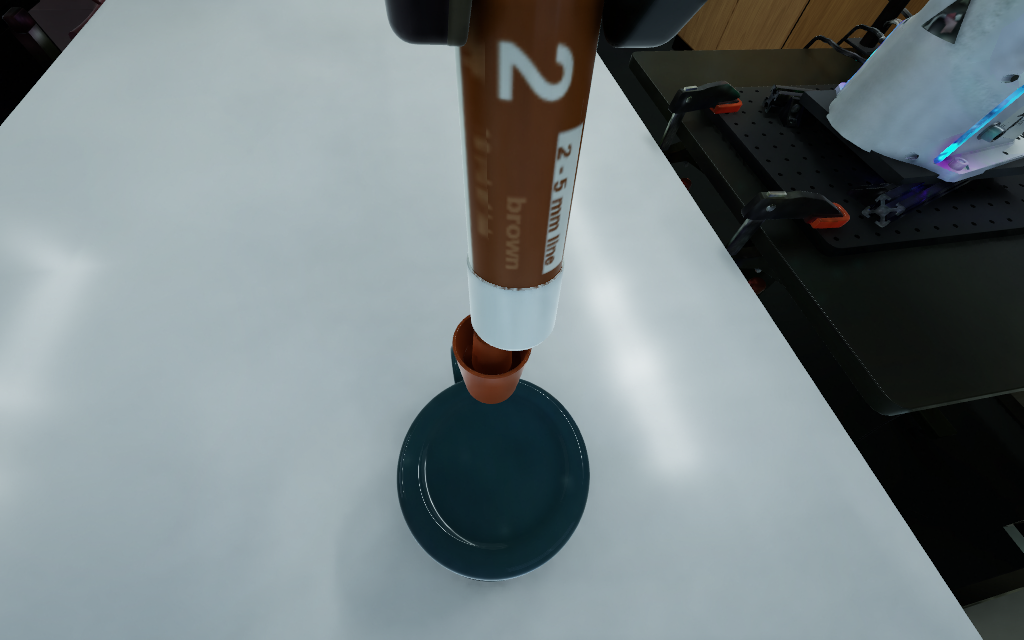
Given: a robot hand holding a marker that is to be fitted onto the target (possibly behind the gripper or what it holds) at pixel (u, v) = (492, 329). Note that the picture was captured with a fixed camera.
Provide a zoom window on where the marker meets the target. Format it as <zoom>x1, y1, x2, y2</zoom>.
<zoom>390, 200, 600, 410</zoom>
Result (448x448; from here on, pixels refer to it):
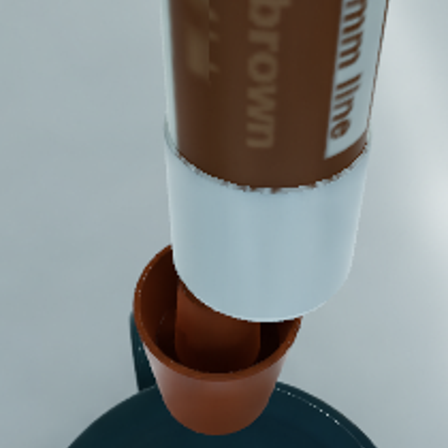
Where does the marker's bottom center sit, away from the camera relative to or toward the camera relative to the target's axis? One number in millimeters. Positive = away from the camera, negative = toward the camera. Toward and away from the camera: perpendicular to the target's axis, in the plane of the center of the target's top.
-0.2
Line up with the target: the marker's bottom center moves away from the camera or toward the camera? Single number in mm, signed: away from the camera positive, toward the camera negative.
0.2
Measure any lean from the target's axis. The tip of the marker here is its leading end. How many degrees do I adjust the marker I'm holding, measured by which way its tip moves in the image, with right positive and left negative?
-2°
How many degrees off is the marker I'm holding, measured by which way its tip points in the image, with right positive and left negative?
2°
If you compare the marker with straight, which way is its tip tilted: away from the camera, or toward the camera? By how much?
Toward the camera, 11 degrees
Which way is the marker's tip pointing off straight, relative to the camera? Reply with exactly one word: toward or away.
toward
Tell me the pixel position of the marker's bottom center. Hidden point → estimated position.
(262, 256)
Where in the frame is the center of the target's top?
(219, 275)
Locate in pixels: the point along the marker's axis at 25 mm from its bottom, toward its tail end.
(273, 35)
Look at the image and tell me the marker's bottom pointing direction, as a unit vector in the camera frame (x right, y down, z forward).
[-0.03, 0.68, 0.73]
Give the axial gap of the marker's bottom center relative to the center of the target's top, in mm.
4.7 mm
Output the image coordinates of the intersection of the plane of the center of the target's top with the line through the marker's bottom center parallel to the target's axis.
(259, 280)
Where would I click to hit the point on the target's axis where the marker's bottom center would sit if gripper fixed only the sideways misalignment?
(219, 251)
